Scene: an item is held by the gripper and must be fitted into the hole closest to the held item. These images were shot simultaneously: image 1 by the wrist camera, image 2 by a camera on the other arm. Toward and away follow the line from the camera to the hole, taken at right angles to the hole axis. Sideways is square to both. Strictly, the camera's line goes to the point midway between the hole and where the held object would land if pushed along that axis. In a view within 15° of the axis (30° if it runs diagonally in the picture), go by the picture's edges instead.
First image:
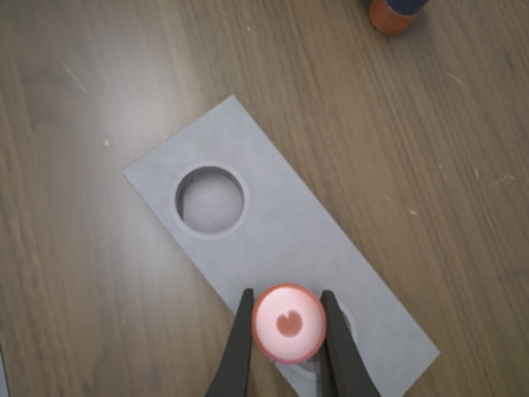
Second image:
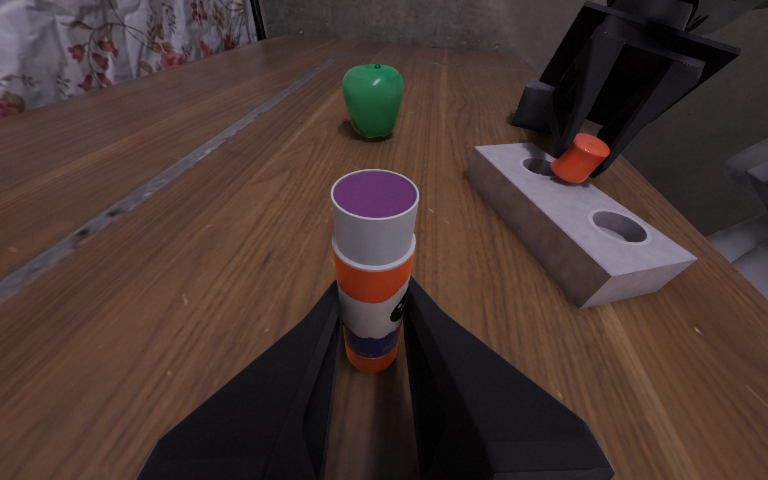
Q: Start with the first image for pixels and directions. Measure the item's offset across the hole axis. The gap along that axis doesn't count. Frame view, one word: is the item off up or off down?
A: up
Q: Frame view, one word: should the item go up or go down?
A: down
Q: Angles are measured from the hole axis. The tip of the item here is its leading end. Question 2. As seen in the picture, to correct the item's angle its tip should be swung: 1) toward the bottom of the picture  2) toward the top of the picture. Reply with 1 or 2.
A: 2
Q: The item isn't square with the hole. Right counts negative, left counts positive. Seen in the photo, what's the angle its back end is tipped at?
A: 10°
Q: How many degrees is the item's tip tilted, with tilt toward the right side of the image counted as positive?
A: 10°
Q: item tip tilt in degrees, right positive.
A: 10
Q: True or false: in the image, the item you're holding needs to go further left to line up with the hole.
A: False
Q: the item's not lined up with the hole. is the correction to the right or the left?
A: to the right
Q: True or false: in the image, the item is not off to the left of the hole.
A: False
